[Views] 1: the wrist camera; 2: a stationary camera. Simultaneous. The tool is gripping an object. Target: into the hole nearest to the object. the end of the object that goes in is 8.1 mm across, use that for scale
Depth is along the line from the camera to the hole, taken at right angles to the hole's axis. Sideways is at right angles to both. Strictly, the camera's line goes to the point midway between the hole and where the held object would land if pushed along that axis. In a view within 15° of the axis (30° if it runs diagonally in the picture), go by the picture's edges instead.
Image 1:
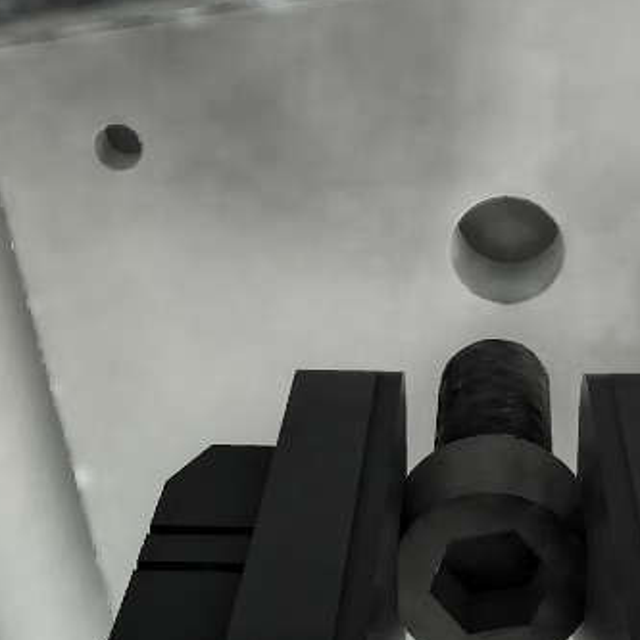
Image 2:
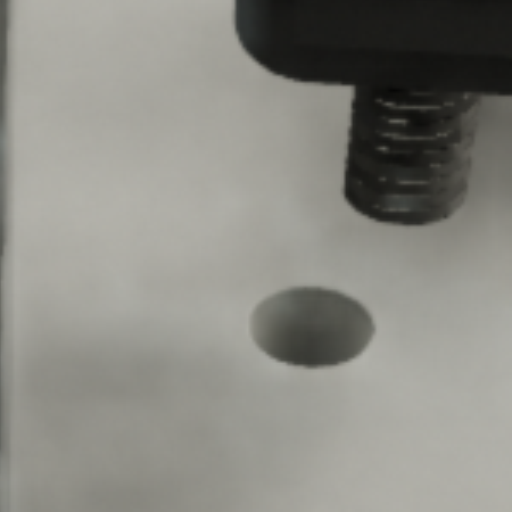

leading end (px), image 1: x=494, y=387
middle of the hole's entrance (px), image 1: x=506, y=250
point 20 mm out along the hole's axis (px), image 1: x=498, y=347
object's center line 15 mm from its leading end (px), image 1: x=492, y=482
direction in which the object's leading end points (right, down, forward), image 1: [0.02, -0.39, 0.92]
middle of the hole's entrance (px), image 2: x=310, y=325
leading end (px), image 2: x=404, y=195
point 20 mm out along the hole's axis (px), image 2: x=324, y=123
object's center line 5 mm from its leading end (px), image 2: x=410, y=140
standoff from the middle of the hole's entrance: 14.2 mm
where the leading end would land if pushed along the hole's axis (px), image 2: x=389, y=337
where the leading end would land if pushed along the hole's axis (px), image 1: x=500, y=316

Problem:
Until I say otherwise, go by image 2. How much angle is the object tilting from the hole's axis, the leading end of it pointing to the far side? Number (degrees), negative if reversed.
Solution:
-1

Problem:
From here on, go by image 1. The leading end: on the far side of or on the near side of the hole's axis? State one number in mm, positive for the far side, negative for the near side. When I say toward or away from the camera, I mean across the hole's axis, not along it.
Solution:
5.7

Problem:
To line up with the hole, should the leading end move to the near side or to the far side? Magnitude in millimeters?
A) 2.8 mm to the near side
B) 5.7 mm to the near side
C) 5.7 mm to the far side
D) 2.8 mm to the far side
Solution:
B
